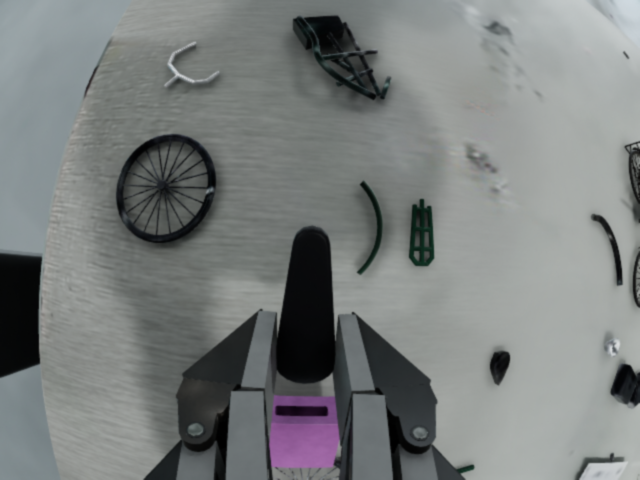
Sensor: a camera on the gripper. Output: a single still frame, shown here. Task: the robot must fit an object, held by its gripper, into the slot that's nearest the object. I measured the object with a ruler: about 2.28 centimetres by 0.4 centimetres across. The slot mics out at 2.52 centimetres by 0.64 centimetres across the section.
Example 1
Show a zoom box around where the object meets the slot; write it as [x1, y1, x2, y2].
[120, 160, 440, 480]
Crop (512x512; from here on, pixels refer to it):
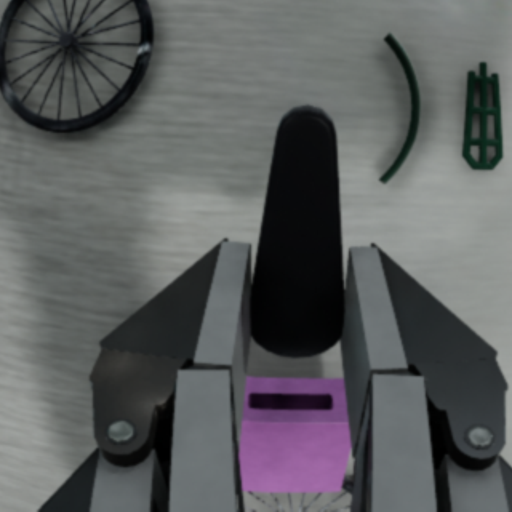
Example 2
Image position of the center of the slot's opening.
(290, 401)
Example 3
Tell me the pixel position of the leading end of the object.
(294, 353)
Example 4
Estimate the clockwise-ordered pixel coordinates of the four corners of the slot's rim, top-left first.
(248, 392), (332, 394), (334, 409), (247, 408)
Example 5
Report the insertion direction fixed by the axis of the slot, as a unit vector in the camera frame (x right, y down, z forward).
[-0.08, 0.94, 0.32]
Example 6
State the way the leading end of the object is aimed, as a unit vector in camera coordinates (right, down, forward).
[-0.06, 0.92, 0.39]
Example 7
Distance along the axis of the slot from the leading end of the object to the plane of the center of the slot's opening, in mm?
29.2 mm
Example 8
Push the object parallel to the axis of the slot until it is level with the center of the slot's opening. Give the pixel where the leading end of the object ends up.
(289, 422)
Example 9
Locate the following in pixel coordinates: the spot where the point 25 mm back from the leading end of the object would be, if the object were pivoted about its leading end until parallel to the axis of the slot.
(301, 275)
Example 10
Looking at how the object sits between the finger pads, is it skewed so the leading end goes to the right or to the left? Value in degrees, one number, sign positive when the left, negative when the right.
0
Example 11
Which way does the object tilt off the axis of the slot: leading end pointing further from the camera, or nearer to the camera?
Further
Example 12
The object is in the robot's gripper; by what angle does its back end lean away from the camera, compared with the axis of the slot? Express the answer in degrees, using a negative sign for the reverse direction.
-4
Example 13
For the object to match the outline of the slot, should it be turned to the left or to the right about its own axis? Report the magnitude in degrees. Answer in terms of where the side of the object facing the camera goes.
Right, 2°
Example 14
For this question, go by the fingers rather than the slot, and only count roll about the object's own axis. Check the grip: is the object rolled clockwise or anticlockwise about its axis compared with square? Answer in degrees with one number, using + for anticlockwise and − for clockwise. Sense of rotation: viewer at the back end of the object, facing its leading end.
-1
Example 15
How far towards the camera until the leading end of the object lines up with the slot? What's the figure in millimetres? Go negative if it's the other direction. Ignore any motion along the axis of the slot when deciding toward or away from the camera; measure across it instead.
-7.9
